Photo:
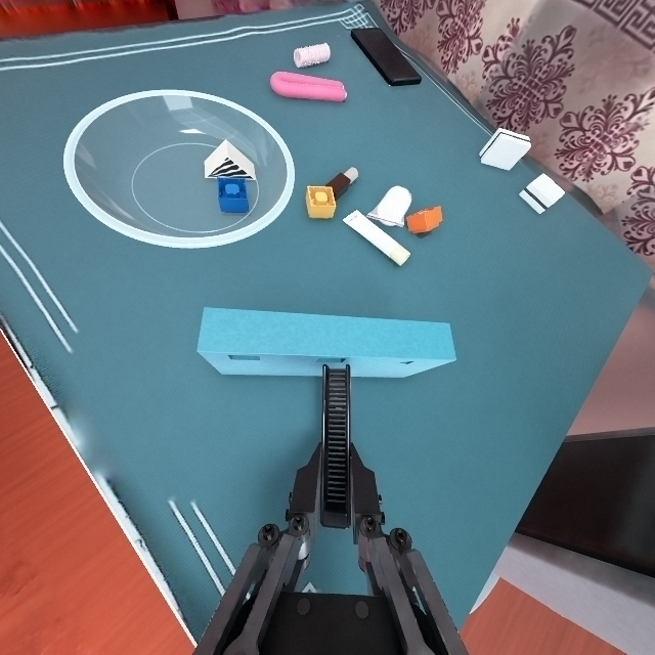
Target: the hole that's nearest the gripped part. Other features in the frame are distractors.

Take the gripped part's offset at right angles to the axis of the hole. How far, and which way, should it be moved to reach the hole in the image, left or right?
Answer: 5 mm left
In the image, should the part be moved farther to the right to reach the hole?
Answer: No
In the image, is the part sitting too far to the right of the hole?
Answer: Yes
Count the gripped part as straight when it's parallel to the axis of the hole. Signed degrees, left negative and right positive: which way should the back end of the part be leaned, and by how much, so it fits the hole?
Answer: +1.9°
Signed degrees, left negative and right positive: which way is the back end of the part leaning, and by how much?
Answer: -1.9°
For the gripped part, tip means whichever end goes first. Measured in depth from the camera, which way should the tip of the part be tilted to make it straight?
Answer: Away from the camera
